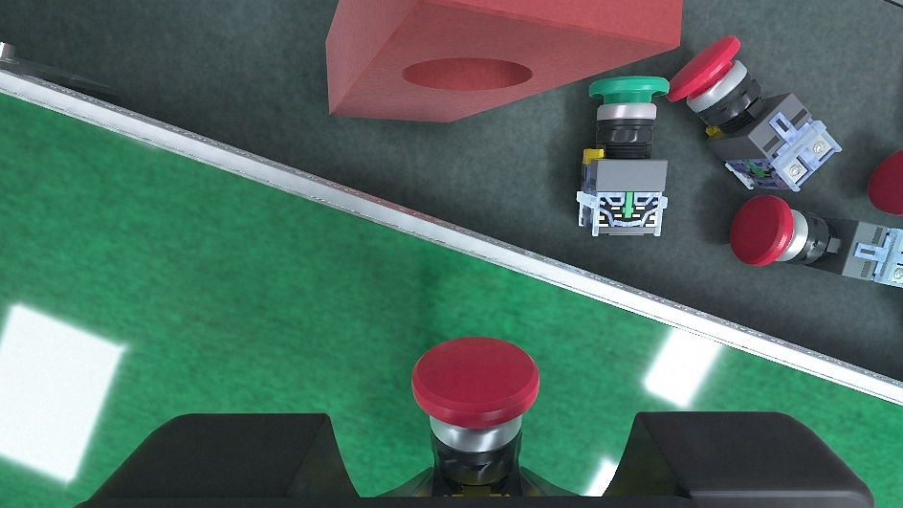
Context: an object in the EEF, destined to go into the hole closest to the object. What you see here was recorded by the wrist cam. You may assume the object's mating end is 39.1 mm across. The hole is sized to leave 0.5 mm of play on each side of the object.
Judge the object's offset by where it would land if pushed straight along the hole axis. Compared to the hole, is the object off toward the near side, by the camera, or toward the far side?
Toward the near side, 12.7 mm.

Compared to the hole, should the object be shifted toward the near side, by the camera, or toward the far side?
Toward the far side, 12.7 mm.

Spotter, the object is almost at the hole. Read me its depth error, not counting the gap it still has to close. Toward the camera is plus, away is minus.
+12.7 mm

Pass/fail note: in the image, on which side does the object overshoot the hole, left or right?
Right

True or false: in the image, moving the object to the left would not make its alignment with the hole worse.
True

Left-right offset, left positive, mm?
-1.9 mm

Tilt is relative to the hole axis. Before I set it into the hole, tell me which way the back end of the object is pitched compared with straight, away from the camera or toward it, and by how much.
Away from the camera by 7°

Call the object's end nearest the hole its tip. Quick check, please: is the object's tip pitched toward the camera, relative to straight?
Yes
